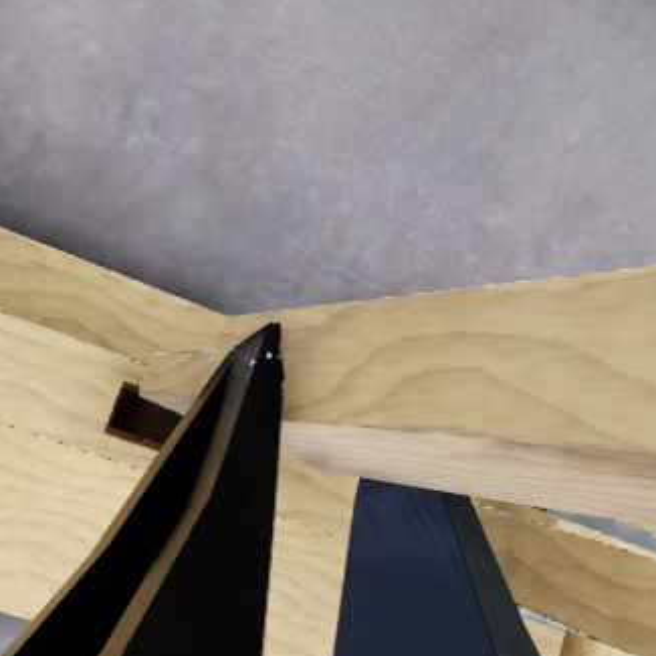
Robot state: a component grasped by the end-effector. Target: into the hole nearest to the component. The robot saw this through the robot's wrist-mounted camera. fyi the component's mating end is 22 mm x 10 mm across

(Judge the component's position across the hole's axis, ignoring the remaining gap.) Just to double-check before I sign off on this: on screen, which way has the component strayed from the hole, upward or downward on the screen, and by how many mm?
Upward, 7.3 mm

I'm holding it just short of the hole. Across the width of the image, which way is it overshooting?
To the right.

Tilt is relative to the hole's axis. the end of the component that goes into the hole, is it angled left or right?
left

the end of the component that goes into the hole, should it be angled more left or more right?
right

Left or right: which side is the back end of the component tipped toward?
Right

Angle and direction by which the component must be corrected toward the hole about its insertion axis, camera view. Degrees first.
2.6° counterclockwise
